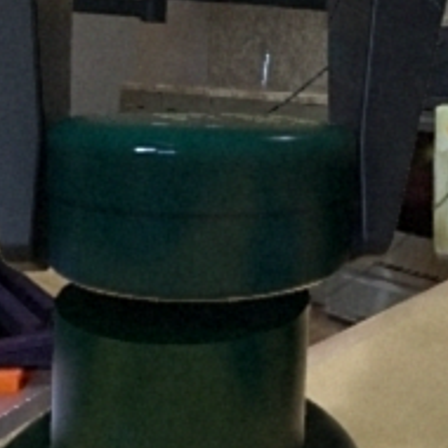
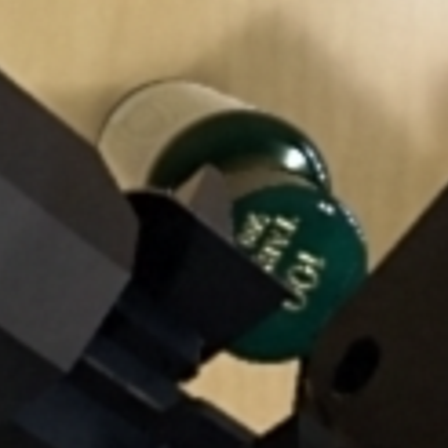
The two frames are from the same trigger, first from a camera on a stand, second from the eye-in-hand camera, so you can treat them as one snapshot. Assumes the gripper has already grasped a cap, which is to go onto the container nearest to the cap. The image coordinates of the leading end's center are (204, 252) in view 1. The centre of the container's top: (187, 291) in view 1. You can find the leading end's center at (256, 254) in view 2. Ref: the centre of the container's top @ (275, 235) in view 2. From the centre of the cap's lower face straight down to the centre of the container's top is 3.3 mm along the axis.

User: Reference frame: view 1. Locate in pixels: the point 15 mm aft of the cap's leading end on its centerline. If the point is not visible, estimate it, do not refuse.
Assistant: (207, 142)
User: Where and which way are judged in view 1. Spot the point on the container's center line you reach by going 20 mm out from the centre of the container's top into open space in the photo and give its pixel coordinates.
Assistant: (193, 133)
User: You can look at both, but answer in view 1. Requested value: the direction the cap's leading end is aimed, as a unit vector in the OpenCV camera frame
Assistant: [-0.04, 1.00, 0.05]
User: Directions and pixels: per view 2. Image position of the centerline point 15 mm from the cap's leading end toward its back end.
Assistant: (279, 275)
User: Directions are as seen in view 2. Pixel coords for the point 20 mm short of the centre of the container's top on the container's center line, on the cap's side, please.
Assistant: (307, 259)
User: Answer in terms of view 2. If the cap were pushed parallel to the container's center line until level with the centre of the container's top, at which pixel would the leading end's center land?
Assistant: (251, 250)
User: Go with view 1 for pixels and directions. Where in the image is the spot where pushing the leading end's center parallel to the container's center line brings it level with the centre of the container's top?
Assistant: (203, 275)
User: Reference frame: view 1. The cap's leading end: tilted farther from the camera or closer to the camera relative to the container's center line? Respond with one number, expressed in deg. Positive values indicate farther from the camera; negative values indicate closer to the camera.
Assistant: -1
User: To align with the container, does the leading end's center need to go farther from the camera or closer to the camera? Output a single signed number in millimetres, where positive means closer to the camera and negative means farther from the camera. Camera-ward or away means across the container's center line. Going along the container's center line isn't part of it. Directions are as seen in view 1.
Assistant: 6.1
